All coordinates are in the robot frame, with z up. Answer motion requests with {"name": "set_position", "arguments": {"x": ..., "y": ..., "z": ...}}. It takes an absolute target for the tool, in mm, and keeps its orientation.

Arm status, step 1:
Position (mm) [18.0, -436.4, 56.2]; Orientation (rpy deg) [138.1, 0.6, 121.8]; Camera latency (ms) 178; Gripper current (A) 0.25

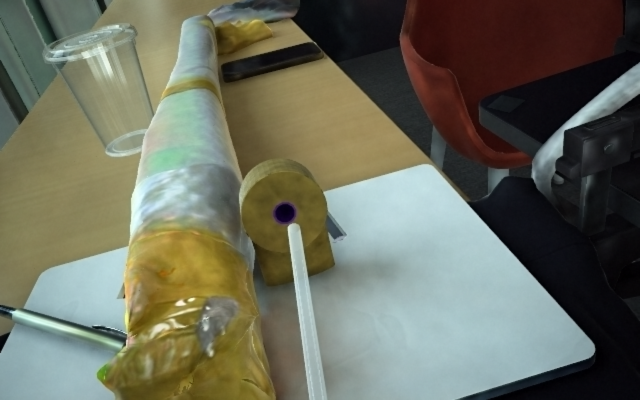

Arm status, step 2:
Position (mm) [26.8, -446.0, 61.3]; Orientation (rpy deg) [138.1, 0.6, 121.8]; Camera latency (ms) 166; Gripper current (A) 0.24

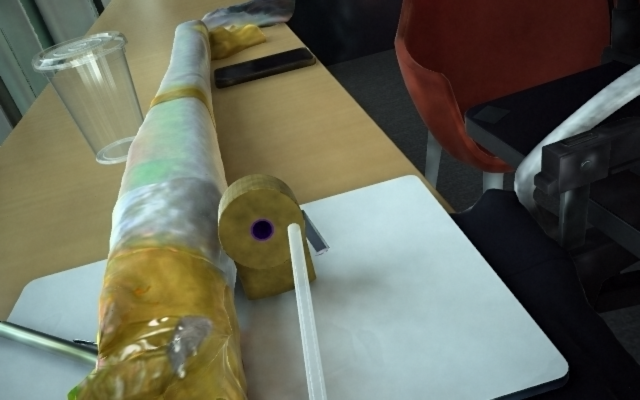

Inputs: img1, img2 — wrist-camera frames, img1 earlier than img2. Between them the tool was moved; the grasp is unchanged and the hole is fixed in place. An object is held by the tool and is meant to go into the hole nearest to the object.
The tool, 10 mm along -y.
{"name": "set_position", "arguments": {"x": 26.8, "y": -456.0, "z": 61.3}}
